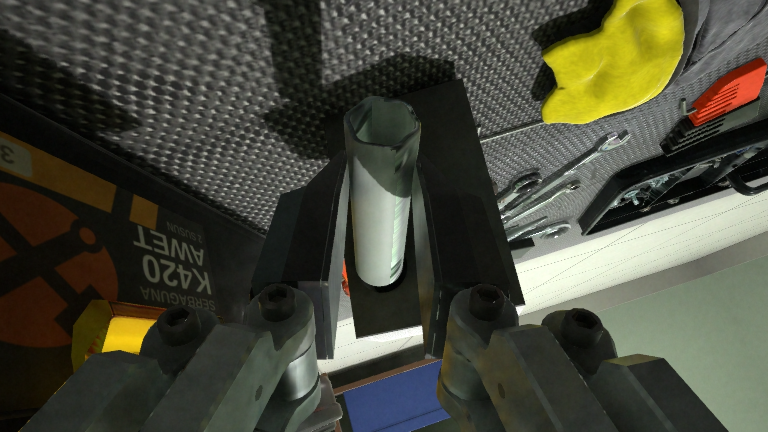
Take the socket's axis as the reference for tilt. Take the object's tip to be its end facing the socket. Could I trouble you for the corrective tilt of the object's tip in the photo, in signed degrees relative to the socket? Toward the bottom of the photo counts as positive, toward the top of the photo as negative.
-17°
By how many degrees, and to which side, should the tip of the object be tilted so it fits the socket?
14° to the right
